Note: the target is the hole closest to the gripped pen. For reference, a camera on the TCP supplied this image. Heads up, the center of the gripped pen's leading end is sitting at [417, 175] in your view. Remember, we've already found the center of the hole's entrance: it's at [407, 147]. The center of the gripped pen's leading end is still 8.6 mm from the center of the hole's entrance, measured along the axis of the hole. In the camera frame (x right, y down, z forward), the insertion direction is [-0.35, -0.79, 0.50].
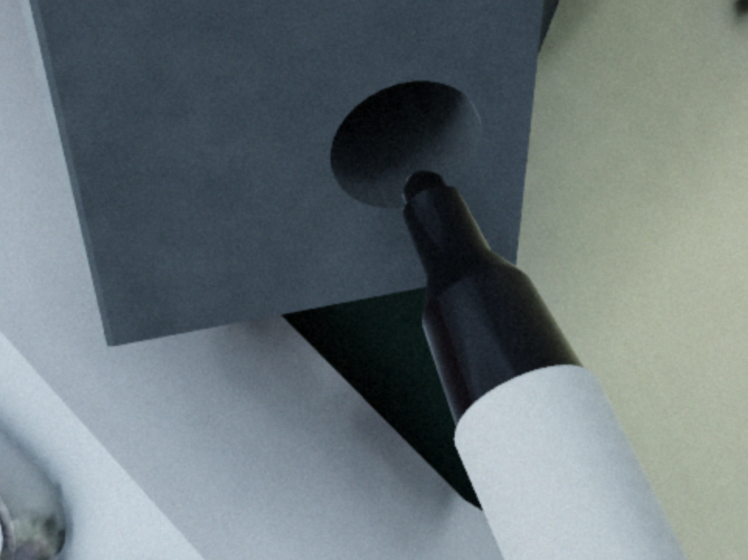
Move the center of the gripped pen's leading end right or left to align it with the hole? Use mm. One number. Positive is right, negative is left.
0.3

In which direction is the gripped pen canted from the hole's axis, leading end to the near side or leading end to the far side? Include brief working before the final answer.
If it were straight, the gripped pen would be seen about 45° from end-on
It's seen about 55° from end-on
Its rear end leans 55 - 45 = 10° to the far side, so its leading end points to the near side
So: near side

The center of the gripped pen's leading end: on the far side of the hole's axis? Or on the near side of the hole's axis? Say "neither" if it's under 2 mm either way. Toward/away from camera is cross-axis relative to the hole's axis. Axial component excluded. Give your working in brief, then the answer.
Leading end at [417, 175], hole at [407, 147]
Gap along the axis ≈ 8.6 mm
Pushed straight in, it lands at [395, 126]
Its miss has a component of 23.4 px to the near side
Scale that way ≈ 6.42 px/mm
Offset = 23.4 / 6.42 = 3.6 mm
So: near side
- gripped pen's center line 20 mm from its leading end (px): [482, 315]
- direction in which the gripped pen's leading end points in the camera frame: [-0.39, -0.86, 0.33]
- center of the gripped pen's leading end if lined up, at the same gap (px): [429, 195]
